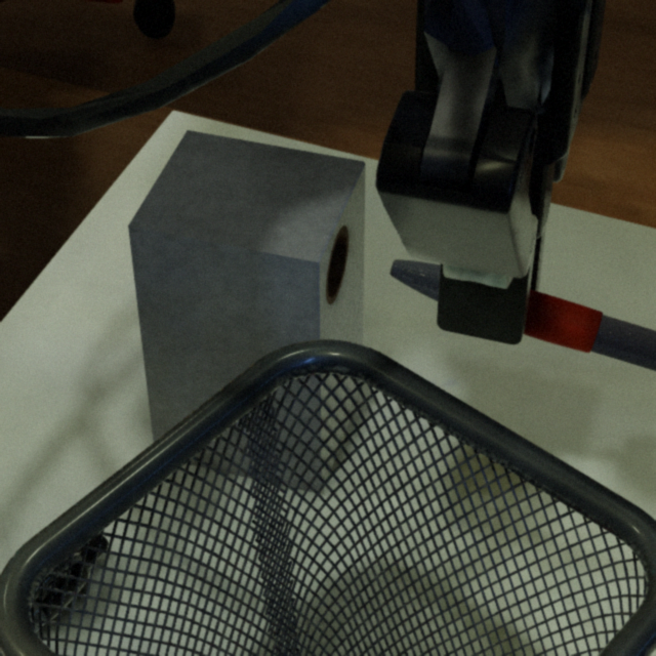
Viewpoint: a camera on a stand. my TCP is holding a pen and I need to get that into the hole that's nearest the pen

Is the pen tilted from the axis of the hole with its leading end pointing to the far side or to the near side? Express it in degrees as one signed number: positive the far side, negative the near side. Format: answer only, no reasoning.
-6

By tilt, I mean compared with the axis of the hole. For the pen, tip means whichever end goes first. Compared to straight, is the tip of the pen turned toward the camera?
Yes

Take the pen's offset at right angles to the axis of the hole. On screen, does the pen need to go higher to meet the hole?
No

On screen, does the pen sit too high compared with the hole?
Yes

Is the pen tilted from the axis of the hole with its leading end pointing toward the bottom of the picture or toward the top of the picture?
Up

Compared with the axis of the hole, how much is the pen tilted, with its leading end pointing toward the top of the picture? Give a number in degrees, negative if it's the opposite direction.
7

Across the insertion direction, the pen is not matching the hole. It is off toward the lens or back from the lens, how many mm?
Back from the lens, 5.6 mm.

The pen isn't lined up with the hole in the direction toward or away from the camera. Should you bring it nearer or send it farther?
Nearer

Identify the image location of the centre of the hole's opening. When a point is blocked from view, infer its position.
(337, 265)

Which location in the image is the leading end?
(392, 267)

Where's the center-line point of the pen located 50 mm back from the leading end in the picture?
(579, 326)

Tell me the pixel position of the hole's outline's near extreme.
(330, 263)

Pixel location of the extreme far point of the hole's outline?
(344, 266)

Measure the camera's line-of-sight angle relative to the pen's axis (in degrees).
85 deg

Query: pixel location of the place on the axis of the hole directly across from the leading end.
(386, 274)

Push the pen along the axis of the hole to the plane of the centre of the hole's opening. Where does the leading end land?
(343, 257)
